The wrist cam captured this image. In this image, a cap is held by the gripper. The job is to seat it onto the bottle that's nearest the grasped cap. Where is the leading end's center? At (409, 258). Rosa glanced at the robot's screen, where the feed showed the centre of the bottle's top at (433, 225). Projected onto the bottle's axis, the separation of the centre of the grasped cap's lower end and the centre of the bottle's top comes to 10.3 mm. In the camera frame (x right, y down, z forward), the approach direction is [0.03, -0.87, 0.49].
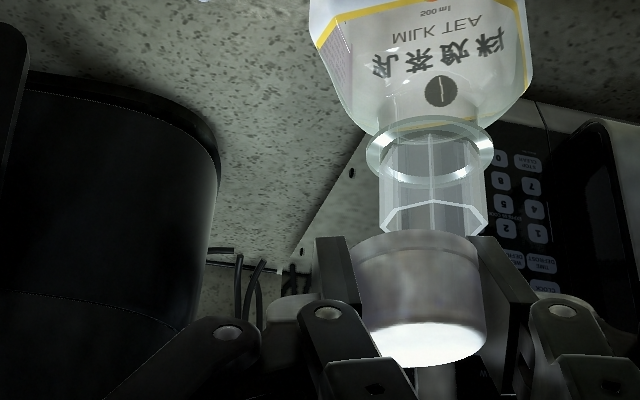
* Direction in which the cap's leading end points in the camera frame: [-0.02, -0.87, 0.50]
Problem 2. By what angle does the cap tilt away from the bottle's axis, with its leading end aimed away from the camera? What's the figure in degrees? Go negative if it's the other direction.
0
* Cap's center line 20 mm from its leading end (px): (417, 339)
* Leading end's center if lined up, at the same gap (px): (435, 263)
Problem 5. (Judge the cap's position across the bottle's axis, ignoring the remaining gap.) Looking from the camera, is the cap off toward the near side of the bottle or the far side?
Near side
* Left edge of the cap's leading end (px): (343, 263)
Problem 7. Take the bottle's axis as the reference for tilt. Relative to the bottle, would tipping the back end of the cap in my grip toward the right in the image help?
No
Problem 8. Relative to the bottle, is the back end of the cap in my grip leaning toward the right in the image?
Yes
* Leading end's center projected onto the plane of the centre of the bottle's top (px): (408, 220)
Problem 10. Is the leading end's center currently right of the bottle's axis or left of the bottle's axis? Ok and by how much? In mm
Left, 6.0 mm
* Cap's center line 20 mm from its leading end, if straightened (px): (412, 339)
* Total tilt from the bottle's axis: 3 degrees
